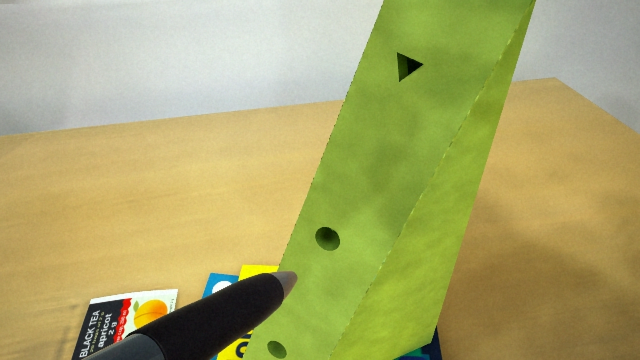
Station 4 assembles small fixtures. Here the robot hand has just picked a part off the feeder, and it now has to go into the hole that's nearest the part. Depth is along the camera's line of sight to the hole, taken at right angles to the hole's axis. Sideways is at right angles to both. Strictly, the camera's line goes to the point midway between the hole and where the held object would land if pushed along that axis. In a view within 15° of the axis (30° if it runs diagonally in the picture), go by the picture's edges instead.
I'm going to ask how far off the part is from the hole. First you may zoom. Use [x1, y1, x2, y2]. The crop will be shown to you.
[200, 130, 430, 360]
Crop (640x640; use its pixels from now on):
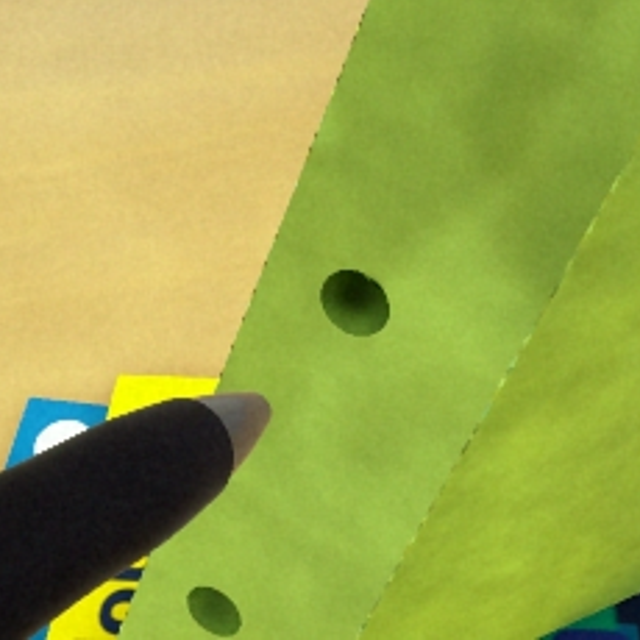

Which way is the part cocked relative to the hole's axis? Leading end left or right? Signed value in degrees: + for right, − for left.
10

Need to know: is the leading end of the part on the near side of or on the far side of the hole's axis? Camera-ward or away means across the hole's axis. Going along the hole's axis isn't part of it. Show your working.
Leading end at (255, 410), hole at (354, 303)
Gap along the axis ≈ 32.4 mm
Pushed straight in, it lands at (372, 268)
Its miss has a component of 37.7 px to the near side
Scale that way ≈ 6.39 px/mm
Offset = 37.7 / 6.39 = 5.9 mm
=> Near side

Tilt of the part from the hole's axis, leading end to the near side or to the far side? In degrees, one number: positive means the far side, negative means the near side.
15
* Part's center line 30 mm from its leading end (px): (78, 512)
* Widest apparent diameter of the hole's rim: 75 px
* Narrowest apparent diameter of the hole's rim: 60 px
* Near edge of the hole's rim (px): (374, 279)
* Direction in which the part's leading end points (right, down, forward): [0.38, -0.03, 0.92]
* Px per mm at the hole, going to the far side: 6.3
